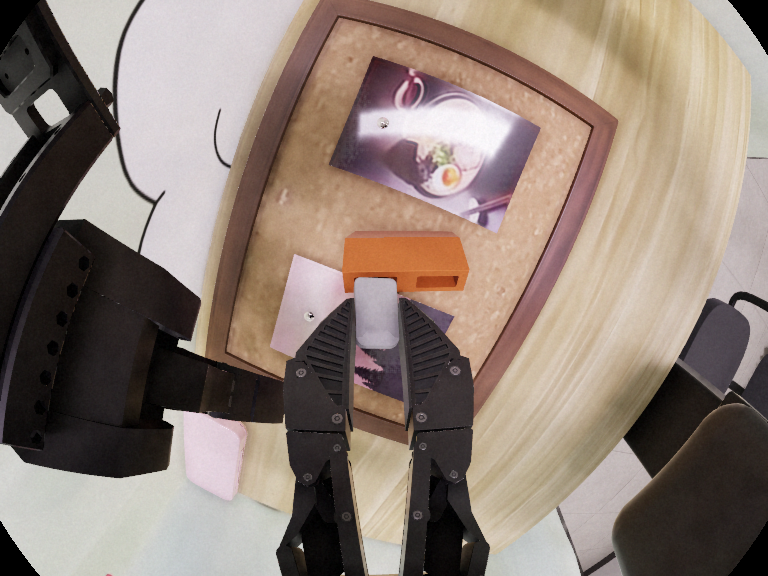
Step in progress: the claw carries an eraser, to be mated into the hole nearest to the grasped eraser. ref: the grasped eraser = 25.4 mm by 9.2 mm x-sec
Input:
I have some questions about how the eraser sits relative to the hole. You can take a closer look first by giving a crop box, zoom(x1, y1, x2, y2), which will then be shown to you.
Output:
zoom(280, 220, 430, 370)
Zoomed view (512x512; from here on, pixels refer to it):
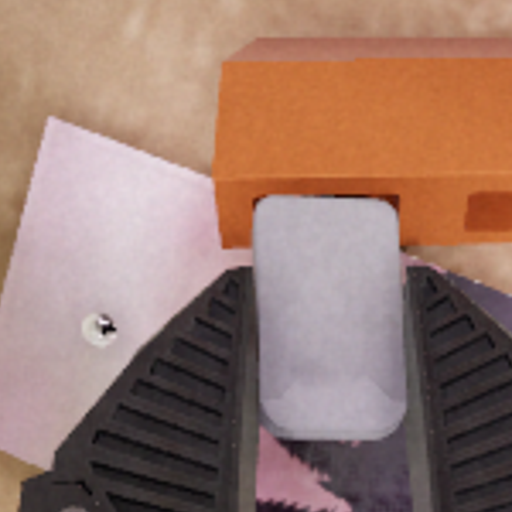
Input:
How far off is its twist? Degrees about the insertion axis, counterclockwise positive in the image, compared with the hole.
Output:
-8
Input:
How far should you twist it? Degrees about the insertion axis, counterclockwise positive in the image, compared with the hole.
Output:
+8
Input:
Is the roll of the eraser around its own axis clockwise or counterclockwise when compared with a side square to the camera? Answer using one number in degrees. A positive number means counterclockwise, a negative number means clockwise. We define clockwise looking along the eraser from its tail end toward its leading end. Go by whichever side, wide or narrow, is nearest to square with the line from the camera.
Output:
-9
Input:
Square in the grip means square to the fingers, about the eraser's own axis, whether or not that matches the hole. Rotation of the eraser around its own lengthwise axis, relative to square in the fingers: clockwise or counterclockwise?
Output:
clockwise
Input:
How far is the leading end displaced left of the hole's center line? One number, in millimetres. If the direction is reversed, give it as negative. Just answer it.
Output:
0.6
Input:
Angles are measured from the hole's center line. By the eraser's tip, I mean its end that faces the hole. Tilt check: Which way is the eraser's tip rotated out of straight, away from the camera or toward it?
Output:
The tip is rotated 8° toward the camera.
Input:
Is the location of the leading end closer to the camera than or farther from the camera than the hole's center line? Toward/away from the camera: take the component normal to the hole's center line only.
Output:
closer
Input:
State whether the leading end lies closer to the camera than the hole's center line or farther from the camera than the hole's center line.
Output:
closer
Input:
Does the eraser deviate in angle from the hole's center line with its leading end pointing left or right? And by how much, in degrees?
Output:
left, 1 degree
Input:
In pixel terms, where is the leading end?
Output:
[323, 209]
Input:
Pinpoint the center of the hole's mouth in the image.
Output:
[326, 214]
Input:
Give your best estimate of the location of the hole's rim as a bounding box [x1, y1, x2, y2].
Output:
[252, 193, 400, 235]
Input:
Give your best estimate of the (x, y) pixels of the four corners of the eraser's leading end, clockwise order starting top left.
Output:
[259, 192], [392, 197], [383, 225], [255, 221]
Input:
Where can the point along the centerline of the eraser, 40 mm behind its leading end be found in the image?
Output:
[333, 415]
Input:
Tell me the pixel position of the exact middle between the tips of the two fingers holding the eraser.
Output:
[330, 328]
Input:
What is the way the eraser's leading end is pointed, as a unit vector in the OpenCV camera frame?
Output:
[-0.05, -0.84, 0.54]
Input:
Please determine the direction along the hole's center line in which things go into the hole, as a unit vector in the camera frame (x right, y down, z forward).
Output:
[-0.03, -0.76, 0.65]
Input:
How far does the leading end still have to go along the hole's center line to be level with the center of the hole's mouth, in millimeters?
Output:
4.1 mm
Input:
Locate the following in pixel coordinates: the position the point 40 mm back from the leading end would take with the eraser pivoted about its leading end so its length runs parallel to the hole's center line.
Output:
[327, 400]
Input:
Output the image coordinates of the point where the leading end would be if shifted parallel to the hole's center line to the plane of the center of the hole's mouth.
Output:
[323, 192]
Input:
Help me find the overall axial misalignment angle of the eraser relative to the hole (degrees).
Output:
8 degrees
